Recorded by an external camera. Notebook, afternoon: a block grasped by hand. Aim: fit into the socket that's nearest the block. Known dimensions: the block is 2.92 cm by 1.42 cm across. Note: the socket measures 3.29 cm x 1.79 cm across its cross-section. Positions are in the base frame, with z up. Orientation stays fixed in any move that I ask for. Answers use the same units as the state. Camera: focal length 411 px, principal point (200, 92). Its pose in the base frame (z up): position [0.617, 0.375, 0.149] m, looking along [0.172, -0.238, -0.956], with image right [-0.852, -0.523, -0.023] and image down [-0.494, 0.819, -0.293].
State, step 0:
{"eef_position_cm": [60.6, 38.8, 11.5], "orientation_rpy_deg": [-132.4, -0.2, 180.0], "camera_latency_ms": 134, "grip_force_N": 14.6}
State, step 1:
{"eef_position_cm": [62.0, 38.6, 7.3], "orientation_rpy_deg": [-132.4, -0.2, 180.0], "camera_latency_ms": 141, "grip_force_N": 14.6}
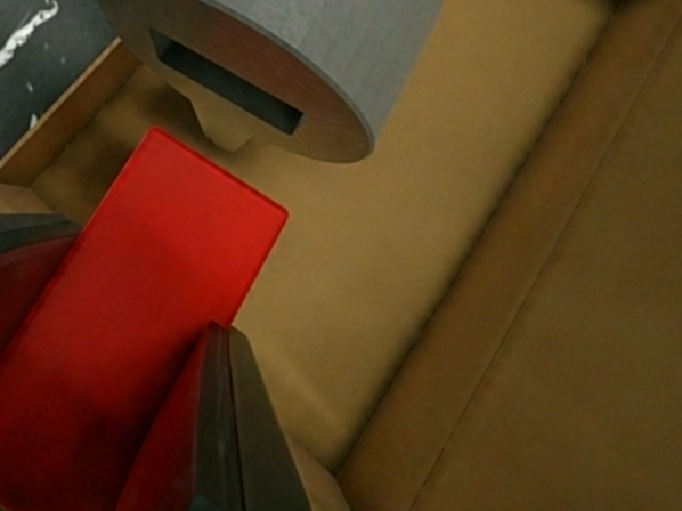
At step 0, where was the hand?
[60.6, 38.8, 11.5]

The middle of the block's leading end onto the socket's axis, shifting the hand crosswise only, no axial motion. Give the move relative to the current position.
[0.7, 0.0, 0.3]

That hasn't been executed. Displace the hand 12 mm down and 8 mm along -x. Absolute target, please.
[61.2, 38.6, 6.1]

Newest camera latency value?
141 ms
